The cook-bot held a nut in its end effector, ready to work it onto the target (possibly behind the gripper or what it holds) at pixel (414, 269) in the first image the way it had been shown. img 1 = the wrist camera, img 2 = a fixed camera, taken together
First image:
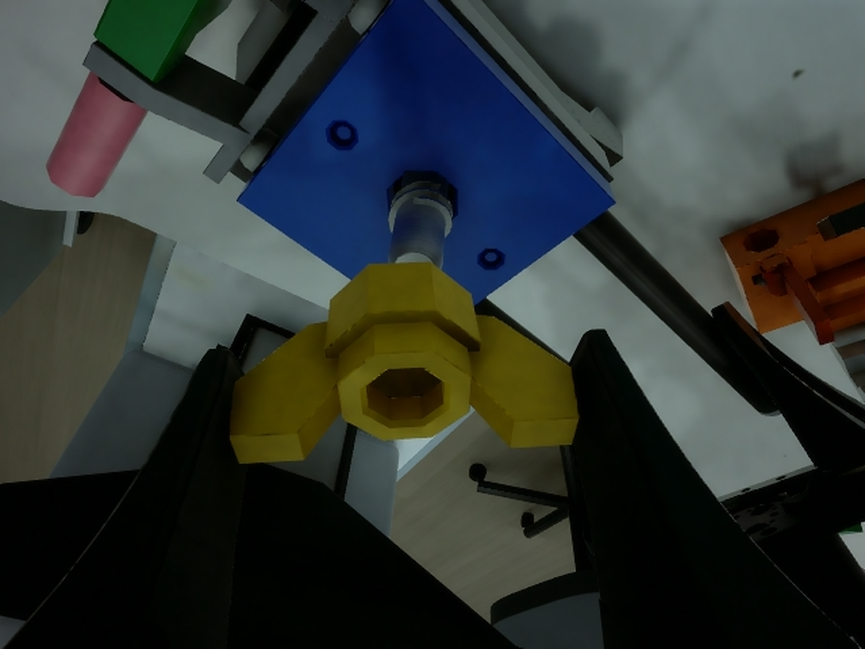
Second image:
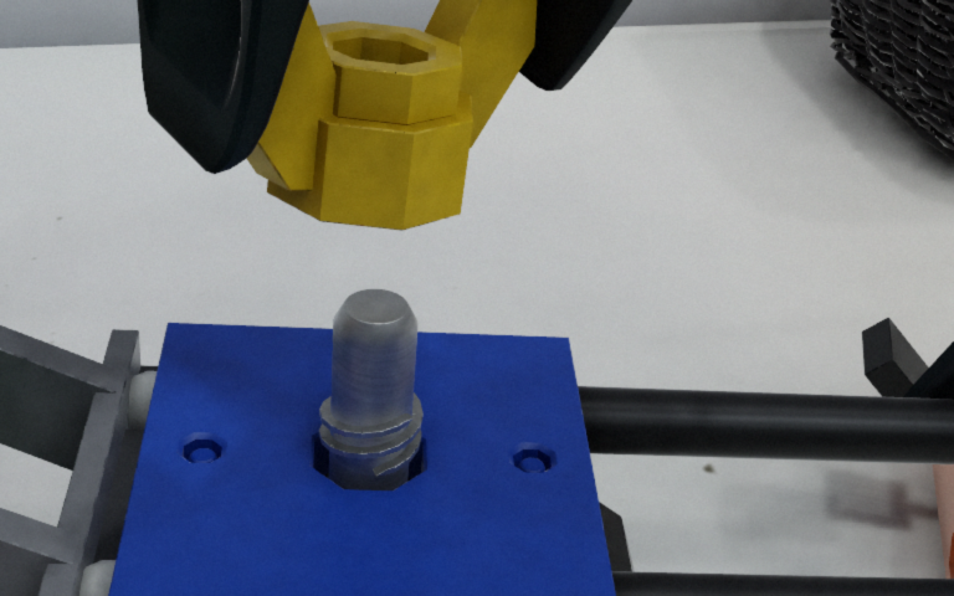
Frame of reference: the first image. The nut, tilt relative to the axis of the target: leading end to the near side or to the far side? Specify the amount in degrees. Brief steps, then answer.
If it were straight, the nut would be seen about 44° from end-on
It's seen about 40° from end-on
Its rear end leans 44 - 40 = 4° to the near side, so its leading end points to the far side
Final answer: Far side, 4°
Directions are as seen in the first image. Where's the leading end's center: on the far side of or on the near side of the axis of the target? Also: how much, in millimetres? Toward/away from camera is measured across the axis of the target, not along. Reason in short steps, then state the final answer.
The first image: leading end at [401, 317], target at [414, 269]
The second image: leading end at [365, 191], target at [376, 305]
Let g be the gap along the axis, d the offset away from the first image's camera, and s the offset to the right in the first image
s ≈ -1.5 mm
In the first image it looks 12.4 mm out along the axis: 0.62 g + 0.78 d + 0.01 s = 12.4
In the second image it looks 20.3 mm out along the axis: 0.84 g - 0.44 d + 0.33 s = 20.3
Solving: g = 23.4 mm, d = -2.7 mm
Final answer: Near side, 2.7 mm
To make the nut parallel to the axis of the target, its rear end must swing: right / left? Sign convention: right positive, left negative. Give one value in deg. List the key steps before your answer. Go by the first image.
Leading end at [401, 317]
30 mm back along its center line: [406, 410]
If it were straight, that would be at [388, 414]
The difference has a component of 17.4 px right
At about 4.76 px/mm, that's 17.4 / 4.76 = 3.7 mm
Its rear end leans asin(3.7 / 30) = 7° that way, so its leading end points left
Final answer: -7
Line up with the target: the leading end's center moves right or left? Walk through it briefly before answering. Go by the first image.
Leading end at [401, 317], target at [414, 269]
Gap along the axis ≈ 23.4 mm
Pushed straight on, it lands at [409, 260]
Its miss has a component of 5.2 px left
Scale that way ≈ 3.55 px/mm
Offset = 5.2 / 3.55 = 1.5 mm
Final answer: Right
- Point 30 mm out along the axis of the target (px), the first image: [404, 345]
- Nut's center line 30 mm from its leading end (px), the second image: [382, 29]
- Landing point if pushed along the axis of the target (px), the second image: [361, 300]
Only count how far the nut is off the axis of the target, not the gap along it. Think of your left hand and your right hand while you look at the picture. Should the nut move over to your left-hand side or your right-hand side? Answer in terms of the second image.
It should move over to the right-hand side.
